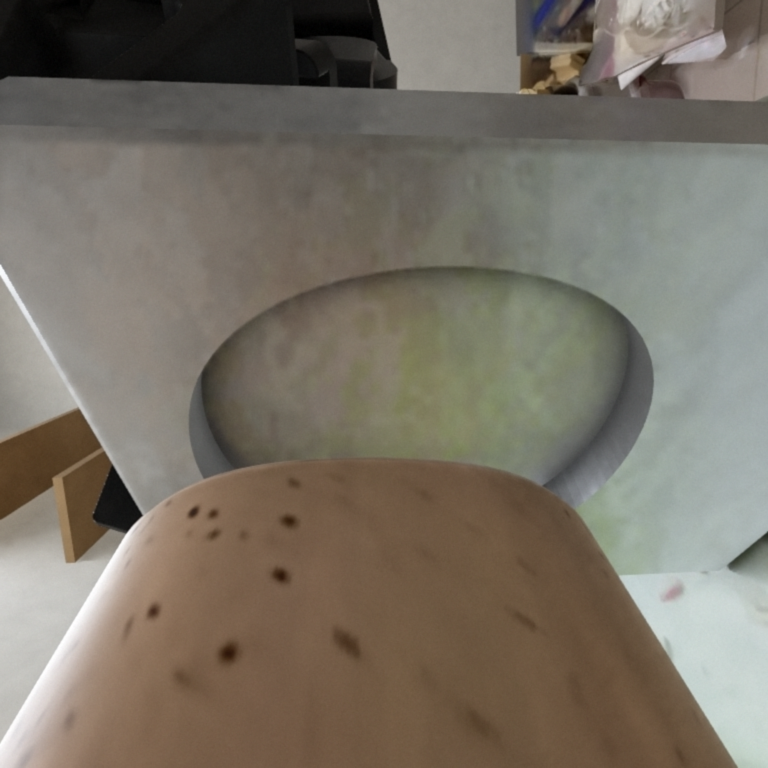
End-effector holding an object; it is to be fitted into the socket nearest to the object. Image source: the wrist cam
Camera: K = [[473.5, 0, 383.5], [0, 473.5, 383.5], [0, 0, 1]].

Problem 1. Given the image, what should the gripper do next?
Move the object 13 mm to the right and 8 mm toward the viewer. Then slide it straight in.
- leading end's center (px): (361, 584)
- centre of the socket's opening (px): (421, 460)
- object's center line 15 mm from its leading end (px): (363, 681)
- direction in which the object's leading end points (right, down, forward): [-0.05, -0.68, 0.73]
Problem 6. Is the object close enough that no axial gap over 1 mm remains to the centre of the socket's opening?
no
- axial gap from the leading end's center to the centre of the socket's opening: 20 mm
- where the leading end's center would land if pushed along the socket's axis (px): (358, 488)
